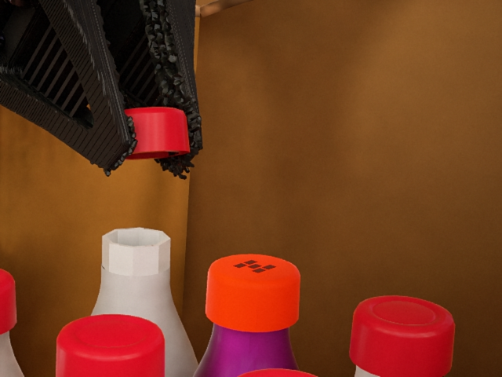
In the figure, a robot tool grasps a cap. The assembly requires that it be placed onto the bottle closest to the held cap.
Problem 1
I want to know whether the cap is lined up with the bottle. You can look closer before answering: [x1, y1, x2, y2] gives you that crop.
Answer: [30, 50, 250, 270]
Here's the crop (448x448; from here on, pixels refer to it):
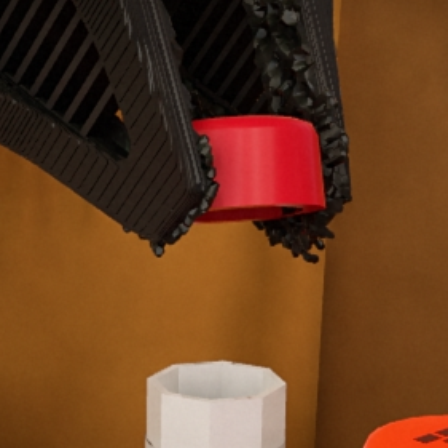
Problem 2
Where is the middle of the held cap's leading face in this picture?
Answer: (238, 214)
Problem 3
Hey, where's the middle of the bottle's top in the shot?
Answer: (217, 380)
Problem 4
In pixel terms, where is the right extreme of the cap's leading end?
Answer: (325, 208)
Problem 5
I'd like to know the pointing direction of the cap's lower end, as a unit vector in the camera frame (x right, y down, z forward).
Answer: [0.08, 1.00, -0.05]
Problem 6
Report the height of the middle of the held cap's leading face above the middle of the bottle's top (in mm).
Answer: 31.1
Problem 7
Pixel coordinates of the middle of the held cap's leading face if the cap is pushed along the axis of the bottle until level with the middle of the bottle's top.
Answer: (234, 390)
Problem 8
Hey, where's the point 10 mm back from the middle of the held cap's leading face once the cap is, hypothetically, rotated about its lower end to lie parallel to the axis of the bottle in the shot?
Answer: (240, 155)
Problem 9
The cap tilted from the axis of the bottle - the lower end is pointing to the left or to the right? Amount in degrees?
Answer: 5.6° right
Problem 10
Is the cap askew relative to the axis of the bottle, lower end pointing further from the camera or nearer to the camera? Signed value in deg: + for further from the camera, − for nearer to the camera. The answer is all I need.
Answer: -17.7
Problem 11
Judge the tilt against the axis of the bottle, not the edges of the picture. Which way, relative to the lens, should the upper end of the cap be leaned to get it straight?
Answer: Toward the lens
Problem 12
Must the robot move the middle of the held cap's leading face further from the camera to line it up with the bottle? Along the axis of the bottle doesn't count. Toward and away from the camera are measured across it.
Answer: yes
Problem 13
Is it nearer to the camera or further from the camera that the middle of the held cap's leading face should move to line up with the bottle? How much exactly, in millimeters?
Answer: 5.5 mm further
